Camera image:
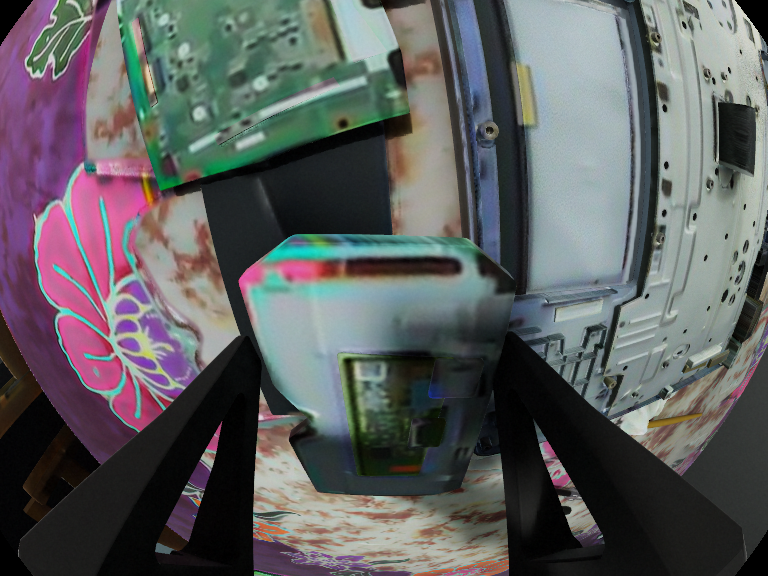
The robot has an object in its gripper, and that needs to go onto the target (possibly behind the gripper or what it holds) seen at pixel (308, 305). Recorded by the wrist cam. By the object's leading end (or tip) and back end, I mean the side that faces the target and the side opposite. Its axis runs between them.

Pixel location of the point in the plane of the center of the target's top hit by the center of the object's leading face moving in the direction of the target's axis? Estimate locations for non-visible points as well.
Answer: (379, 350)

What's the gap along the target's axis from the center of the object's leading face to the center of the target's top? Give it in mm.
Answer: 32 mm

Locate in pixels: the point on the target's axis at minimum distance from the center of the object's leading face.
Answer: (289, 356)

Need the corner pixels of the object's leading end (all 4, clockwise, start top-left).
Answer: (239, 238), (515, 234), (456, 484), (310, 483)

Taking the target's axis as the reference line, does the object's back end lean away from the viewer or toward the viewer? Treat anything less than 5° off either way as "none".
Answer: none

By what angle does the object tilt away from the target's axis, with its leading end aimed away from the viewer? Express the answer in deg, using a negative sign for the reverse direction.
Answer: -2

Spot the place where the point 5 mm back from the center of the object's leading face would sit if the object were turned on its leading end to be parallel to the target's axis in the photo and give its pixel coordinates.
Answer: (380, 419)

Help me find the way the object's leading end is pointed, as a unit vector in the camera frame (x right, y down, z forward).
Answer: [0.02, -0.45, 0.89]

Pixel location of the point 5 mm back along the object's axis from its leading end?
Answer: (379, 419)

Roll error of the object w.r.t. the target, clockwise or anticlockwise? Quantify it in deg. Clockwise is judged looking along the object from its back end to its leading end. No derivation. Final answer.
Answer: Clockwise, 4°

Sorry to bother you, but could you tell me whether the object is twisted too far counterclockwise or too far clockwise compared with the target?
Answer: Clockwise

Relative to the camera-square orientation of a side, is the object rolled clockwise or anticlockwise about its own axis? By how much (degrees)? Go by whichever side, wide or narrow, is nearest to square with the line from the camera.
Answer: Anticlockwise, 3°

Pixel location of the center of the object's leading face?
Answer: (380, 407)

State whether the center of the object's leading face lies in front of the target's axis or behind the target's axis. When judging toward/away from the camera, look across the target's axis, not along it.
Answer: Behind

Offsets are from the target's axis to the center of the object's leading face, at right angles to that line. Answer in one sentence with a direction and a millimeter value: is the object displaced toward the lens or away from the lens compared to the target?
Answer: It is displaced 16 mm away from the lens.
